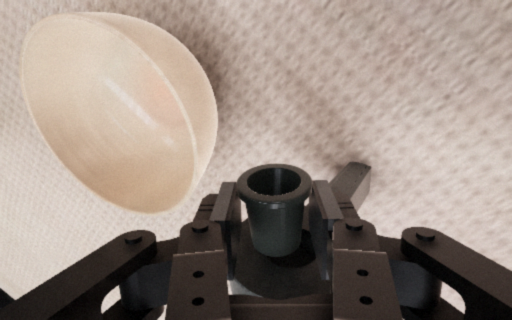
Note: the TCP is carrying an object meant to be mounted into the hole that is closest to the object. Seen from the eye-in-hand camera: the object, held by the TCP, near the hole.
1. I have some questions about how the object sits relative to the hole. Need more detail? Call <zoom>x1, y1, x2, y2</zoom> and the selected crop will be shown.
<zoom>220, 150, 380, 310</zoom>
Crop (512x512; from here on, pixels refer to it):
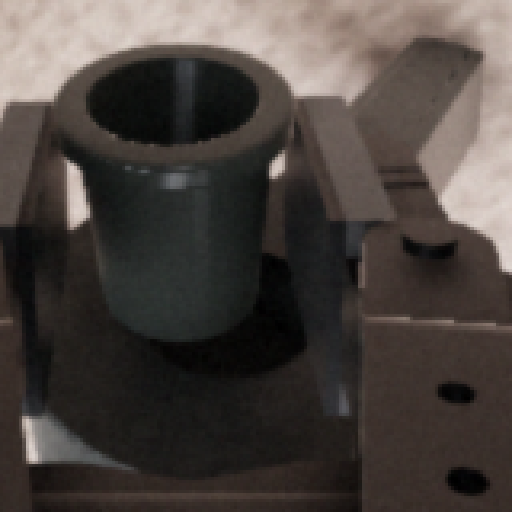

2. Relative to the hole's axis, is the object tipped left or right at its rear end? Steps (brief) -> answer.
Leading end at (181, 295)
30 mm back along its center line: (172, 100)
If it were straight, that would be at (166, 112)
The difference has a component of 6.5 px right
At about 8.28 px/mm, that's 6.5 / 8.28 = 0.8 mm
Its rear end leans asin(0.8 / 30) = 2° that way, so its leading end points left
Answer: right

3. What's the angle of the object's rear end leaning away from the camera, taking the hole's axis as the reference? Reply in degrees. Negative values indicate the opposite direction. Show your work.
Leading end at (181, 295)
30 mm back along its center line: (172, 100)
If it were straight, that would be at (166, 112)
The difference has a component of 11.8 px away from the camera
At about 4.82 px/mm, that's 11.8 / 4.82 = 2.4 mm
Its rear end leans asin(2.4 / 30) = 5° that way, so its leading end points toward the camera
Answer: +5
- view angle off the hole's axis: 45°
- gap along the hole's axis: 3.0 mm
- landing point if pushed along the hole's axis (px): (182, 311)
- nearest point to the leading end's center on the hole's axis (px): (229, 292)
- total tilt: 5°
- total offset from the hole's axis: 6.4 mm
